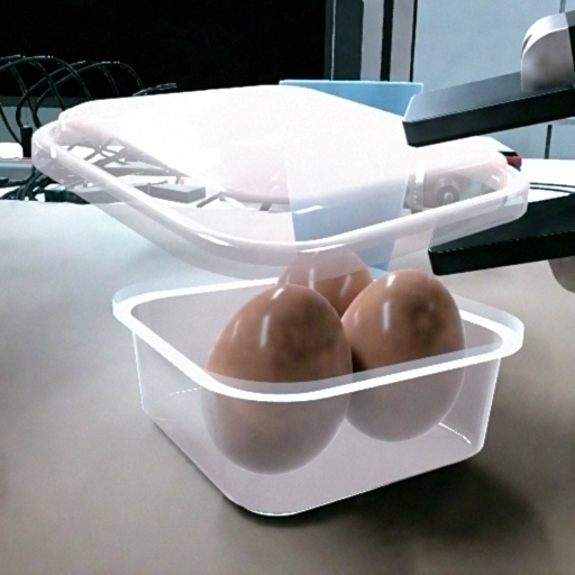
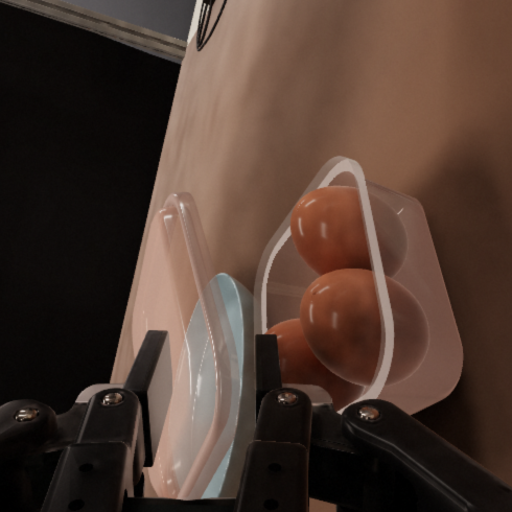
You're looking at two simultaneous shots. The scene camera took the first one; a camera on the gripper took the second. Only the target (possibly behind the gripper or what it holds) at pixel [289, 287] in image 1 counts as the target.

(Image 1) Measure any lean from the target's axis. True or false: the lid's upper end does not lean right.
false
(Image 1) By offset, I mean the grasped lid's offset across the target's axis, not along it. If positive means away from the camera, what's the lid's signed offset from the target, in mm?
-3.5 mm
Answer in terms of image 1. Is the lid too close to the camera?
Yes.
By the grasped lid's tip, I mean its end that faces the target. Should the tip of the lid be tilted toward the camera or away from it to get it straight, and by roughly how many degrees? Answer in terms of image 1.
Toward the camera, 12°
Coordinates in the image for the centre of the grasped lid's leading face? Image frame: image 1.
(278, 175)
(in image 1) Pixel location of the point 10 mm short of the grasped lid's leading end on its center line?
(281, 136)
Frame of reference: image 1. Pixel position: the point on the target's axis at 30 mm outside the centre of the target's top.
(292, 176)
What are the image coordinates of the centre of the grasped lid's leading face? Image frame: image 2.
(184, 348)
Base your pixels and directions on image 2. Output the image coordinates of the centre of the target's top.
(259, 352)
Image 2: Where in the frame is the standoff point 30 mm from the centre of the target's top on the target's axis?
(189, 340)
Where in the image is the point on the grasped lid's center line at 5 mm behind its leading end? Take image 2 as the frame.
(171, 349)
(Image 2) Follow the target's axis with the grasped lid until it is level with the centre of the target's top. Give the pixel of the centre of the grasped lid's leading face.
(254, 359)
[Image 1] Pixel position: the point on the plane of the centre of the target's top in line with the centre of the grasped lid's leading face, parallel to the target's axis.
(276, 290)
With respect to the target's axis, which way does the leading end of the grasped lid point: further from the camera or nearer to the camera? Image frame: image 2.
Further
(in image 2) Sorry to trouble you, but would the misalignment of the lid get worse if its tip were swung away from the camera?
Yes
